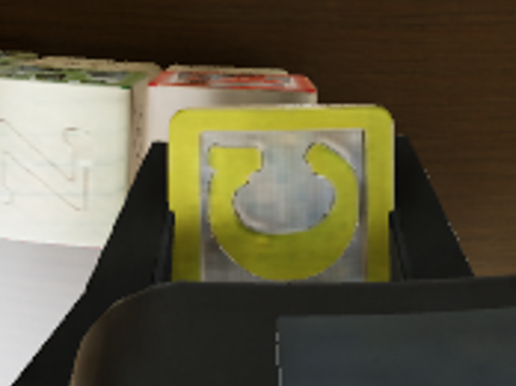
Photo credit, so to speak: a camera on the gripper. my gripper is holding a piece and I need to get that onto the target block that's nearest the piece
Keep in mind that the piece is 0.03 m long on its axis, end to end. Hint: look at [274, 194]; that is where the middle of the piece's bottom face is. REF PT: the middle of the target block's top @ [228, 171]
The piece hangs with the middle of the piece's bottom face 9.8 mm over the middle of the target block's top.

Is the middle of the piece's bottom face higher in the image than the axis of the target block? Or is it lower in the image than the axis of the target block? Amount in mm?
Lower, 2.0 mm
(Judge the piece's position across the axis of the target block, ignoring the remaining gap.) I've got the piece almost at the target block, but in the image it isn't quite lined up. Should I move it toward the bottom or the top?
top
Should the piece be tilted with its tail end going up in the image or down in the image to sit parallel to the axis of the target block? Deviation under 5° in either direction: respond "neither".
Down
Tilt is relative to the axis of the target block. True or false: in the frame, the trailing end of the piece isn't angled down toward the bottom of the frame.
True
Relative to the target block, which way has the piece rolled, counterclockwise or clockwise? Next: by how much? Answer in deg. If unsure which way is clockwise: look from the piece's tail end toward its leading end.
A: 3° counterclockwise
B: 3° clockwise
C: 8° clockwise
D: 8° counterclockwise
A
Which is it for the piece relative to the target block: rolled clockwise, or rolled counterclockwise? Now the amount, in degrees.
Counterclockwise, 3°
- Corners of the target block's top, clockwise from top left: [148, 82], [315, 89], [308, 256], [142, 249]
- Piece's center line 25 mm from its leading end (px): [280, 213]
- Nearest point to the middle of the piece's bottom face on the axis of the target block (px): [227, 183]
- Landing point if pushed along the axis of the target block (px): [272, 182]
